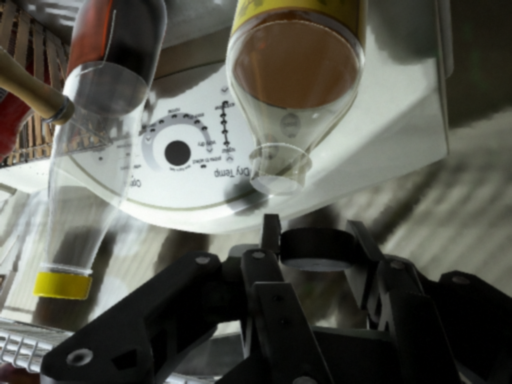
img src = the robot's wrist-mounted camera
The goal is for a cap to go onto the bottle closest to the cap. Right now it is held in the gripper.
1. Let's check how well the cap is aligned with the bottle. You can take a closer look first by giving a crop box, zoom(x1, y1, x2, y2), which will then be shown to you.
zoom(230, 100, 480, 350)
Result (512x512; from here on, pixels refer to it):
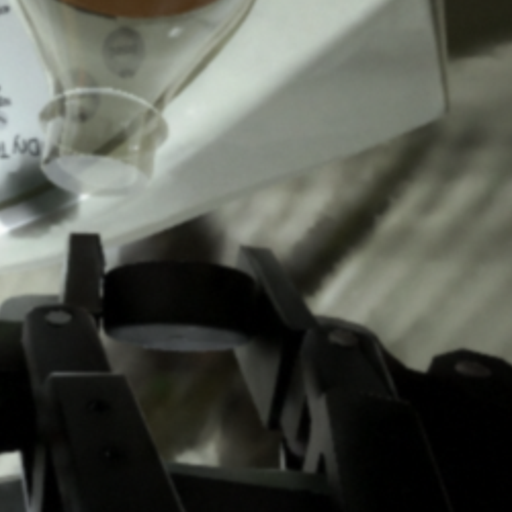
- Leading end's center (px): (177, 280)
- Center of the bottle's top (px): (95, 177)
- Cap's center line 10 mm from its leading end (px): (177, 330)
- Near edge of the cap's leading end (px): (185, 259)
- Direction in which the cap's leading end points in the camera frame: [0.08, -0.93, 0.36]
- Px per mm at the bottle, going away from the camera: 1.8
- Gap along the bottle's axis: 22 mm
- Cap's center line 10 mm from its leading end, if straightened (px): (173, 329)
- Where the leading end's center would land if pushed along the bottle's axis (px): (186, 182)

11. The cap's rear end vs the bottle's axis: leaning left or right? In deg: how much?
Right, 4.1°

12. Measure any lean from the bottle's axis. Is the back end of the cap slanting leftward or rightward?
It slants rightward.

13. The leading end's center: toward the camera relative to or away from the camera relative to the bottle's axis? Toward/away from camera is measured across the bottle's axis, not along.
Toward

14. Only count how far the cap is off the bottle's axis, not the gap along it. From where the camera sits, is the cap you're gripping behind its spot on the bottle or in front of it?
In front

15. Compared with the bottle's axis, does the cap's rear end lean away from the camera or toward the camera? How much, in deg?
Away, 0.5°

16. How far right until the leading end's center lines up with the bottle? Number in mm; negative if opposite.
-19

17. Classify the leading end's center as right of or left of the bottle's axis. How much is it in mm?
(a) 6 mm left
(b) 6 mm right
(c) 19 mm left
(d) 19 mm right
d
